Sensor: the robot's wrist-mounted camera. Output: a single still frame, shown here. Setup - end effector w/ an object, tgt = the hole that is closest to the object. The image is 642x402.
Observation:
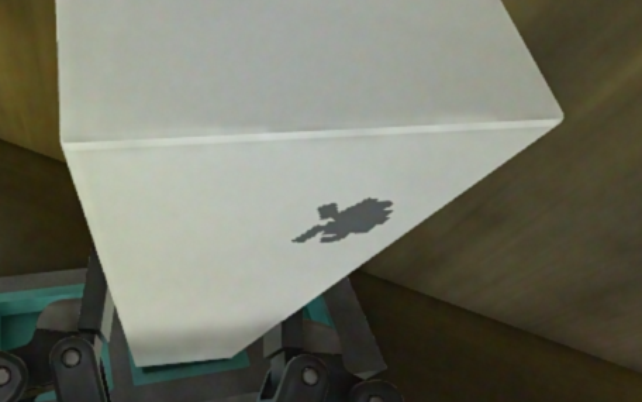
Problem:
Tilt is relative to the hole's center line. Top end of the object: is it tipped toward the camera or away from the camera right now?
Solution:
toward

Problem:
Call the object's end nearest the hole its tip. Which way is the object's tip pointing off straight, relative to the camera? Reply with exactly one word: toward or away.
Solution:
away

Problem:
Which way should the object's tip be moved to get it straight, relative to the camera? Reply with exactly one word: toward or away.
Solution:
toward

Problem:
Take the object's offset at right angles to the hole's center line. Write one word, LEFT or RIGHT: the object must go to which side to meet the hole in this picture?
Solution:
RIGHT

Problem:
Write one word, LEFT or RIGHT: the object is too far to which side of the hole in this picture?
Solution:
LEFT

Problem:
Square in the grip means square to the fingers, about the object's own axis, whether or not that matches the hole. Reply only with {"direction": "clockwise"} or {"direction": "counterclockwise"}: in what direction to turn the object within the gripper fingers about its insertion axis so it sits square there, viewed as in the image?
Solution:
{"direction": "clockwise"}

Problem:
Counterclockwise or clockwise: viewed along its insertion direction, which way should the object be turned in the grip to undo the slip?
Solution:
It should be turned clockwise in the grip.

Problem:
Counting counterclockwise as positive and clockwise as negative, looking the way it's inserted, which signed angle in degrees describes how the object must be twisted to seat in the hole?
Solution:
4°
